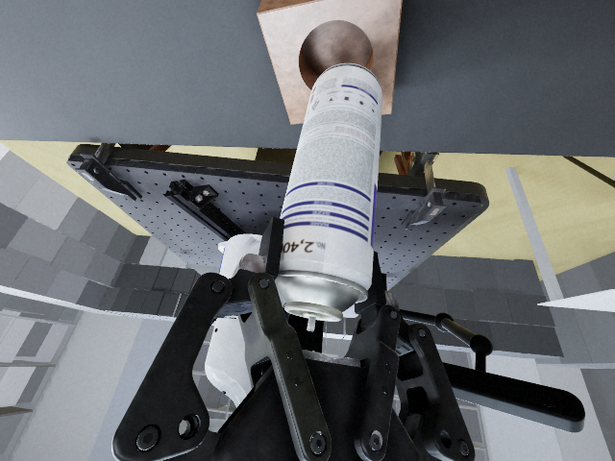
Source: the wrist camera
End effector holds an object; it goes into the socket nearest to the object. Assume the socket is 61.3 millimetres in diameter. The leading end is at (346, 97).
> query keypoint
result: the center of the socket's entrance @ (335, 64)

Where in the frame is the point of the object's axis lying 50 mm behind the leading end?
(339, 140)
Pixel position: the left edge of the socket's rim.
(298, 64)
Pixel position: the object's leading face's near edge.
(349, 62)
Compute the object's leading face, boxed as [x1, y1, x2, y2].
[312, 62, 381, 125]
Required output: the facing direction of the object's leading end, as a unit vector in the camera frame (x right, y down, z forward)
[0.17, -0.89, 0.43]
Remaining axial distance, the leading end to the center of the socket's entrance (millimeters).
16.2 mm
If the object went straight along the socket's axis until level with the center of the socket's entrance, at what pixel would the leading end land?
(346, 86)
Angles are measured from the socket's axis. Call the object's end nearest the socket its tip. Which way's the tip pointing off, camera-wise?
Toward the camera.
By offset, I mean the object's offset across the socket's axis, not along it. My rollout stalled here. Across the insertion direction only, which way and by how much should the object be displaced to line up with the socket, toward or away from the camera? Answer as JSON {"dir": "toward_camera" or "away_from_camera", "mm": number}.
{"dir": "toward_camera", "mm": 18.2}
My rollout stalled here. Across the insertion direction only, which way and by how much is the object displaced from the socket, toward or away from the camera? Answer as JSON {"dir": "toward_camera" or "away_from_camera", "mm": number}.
{"dir": "away_from_camera", "mm": 18.2}
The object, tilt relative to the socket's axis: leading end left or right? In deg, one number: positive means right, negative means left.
+4
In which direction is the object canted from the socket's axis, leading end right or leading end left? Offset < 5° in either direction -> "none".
none
